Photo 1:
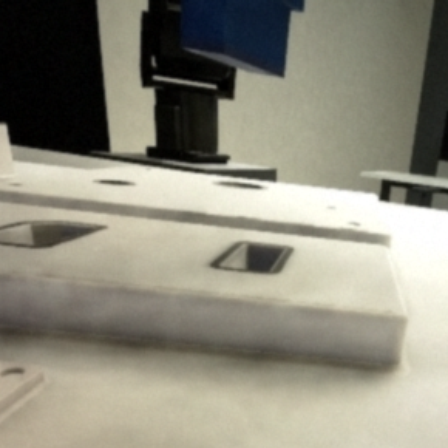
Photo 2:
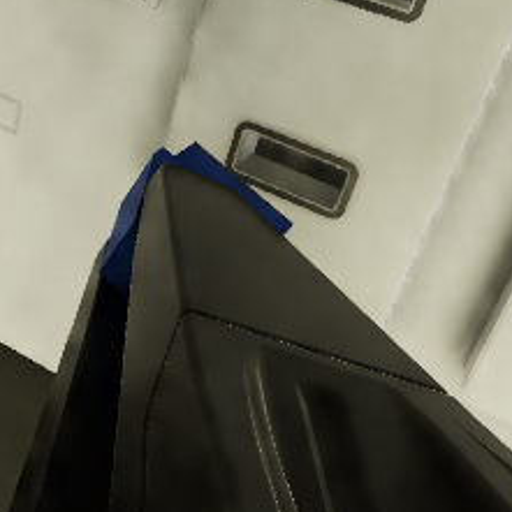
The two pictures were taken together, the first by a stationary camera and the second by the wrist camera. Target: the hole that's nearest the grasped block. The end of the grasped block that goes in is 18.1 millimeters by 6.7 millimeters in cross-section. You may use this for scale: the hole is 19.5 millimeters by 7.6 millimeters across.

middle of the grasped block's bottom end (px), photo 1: x=237, y=64
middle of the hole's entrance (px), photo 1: x=256, y=255
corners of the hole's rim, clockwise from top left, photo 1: x=220, y=265, x=246, y=243, x=285, y=247, x=268, y=271
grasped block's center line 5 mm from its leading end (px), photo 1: x=239, y=24
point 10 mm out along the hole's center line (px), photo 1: x=257, y=196
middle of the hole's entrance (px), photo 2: x=289, y=169
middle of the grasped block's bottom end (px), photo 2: x=231, y=198
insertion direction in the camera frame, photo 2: [0.43, -0.26, 0.86]
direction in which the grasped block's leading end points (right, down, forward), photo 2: [0.46, -0.32, 0.83]
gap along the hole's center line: 28.4 mm
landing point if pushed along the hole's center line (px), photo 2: x=289, y=150
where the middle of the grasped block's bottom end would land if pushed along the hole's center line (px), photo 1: x=235, y=254

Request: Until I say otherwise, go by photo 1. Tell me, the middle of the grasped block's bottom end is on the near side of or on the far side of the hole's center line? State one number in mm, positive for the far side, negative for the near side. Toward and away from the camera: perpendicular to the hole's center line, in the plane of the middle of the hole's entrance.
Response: -0.4

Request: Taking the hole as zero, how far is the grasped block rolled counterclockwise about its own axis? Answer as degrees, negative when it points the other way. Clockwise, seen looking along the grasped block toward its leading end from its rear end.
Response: -18

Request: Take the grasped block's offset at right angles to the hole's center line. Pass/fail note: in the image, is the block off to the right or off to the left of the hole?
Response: Off to the left

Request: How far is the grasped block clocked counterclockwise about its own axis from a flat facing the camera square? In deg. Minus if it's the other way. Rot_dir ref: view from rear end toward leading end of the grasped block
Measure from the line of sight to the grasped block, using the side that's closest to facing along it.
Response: -31

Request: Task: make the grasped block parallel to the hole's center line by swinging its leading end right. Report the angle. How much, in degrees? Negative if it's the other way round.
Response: +4
